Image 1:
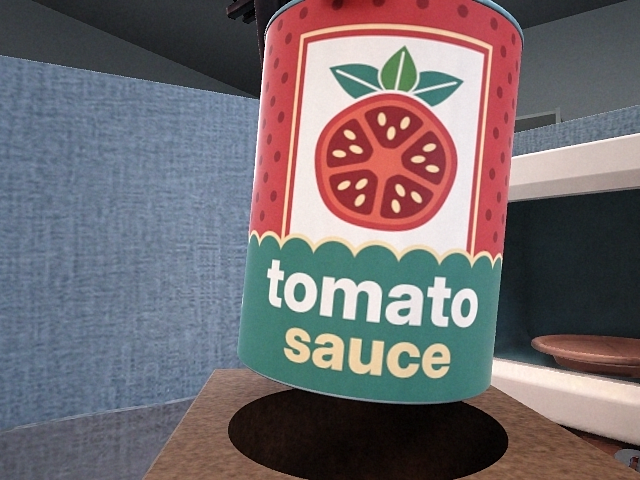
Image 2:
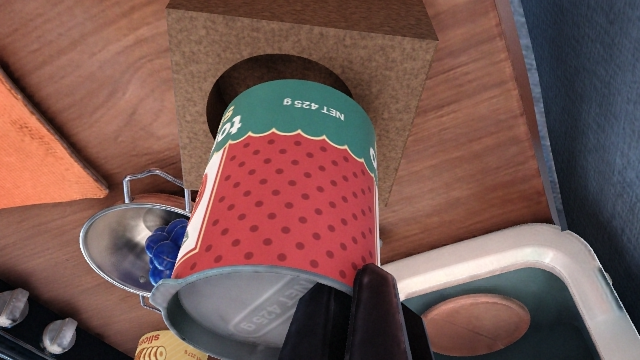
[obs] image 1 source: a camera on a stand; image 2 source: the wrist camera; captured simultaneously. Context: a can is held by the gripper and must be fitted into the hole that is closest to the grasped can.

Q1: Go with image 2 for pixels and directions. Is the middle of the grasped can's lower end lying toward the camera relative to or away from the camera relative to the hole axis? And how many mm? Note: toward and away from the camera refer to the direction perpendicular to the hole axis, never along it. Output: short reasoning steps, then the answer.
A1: Image 2: leading end at (298, 142), hole at (282, 122)
Image 1: leading end at (359, 360), hole at (363, 420)
Let g be the gap along the axis, d the offset away from image 2's camera, and s the offset to the right in image 2
s ≈ 7.3 mm
In image 2 it looks 7.6 mm out along the axis: 0.58 g + 0.81 d - 0.03 s = 7.6
In image 1 it looks 14.5 mm out along the axis: 0.95 g + 0.06 d + 0.32 s = 14.5
Solving: g = 12.8 mm, d = 0.5 mm
Final answer: Away, 0.5 mm
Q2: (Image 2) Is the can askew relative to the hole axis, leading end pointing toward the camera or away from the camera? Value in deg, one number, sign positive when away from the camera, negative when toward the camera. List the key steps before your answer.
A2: If it were straight, the can would be seen about 38° from end-on
It's seen about 43° from end-on
Its rear end leans 43 - 38 = 5° away from the camera, so its leading end points toward the camera
Final answer: -5
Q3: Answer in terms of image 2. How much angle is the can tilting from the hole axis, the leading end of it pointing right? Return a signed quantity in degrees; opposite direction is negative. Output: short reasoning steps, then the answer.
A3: Leading end at (298, 142)
50 mm back along its center line: (284, 241)
If it were straight, that would be at (292, 234)
The difference has a component of 7.0 px left
At about 2.95 px/mm, that's 7.0 / 2.95 = 2.4 mm
Its rear end leans asin(2.4 / 50) = 3° that way, so its leading end points right
Final answer: 3
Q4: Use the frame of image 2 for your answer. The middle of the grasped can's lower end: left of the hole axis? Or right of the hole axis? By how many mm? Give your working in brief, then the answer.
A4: Leading end at (298, 142), hole at (282, 122)
Gap along the axis ≈ 12.8 mm
Pushed straight in, it lands at (299, 124)
Its miss has a component of 16.9 px right
Scale that way ≈ 2.3 px/mm
Offset = 16.9 / 2.3 = 7.3 mm
Final answer: Right, 7.3 mm
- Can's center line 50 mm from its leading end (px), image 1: (377, 171)
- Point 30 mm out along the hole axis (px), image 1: (363, 296)
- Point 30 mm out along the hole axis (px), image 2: (277, 167)
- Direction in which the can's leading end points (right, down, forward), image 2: [0.06, -0.73, 0.68]
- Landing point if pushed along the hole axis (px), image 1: (359, 410)
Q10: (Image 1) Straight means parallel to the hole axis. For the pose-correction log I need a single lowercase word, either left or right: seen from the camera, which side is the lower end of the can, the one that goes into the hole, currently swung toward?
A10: left
